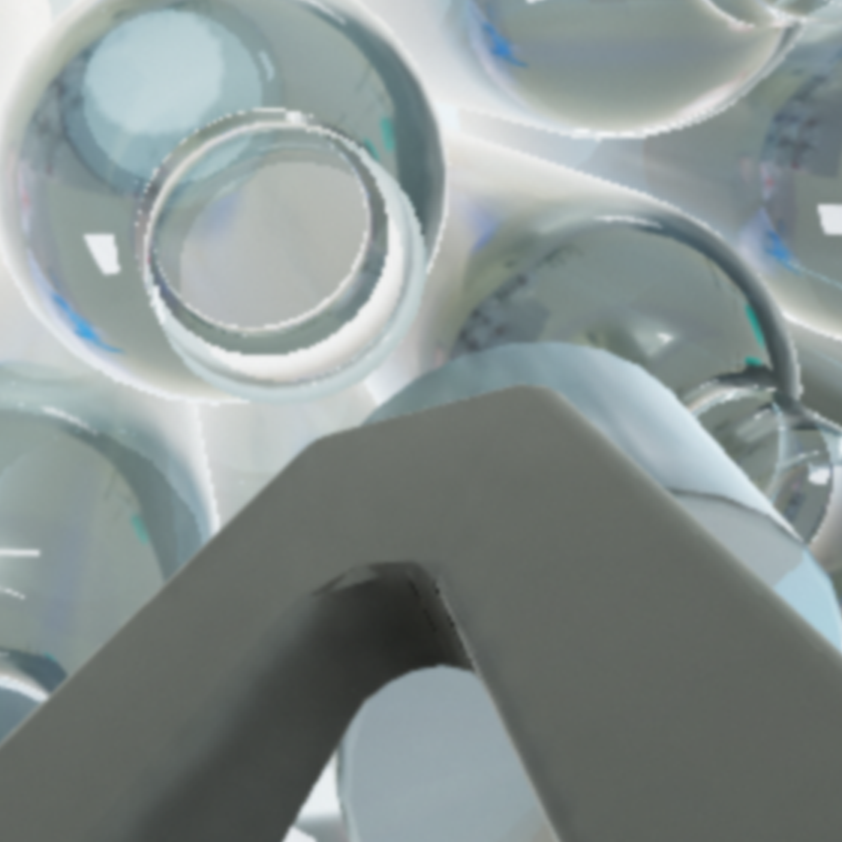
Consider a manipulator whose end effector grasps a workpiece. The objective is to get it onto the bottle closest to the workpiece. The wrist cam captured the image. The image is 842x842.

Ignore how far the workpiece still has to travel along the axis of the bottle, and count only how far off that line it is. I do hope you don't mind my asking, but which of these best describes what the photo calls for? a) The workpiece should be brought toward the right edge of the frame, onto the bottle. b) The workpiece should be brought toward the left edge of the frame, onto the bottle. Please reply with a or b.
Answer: b
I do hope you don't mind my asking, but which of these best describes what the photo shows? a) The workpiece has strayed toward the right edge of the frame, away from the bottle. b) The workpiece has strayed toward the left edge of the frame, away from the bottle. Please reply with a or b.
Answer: a
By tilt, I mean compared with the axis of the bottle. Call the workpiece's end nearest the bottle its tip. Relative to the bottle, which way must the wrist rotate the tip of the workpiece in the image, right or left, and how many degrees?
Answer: Left, 4 degrees
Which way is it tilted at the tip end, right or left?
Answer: right
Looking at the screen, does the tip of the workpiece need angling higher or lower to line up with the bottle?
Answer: Lower
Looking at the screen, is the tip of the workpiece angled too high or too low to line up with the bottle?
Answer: Too high
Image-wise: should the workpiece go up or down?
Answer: Up
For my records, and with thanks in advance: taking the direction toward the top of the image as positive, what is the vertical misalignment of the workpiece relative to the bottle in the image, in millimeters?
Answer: -11.4 mm
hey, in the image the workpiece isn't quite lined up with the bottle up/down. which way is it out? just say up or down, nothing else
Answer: down
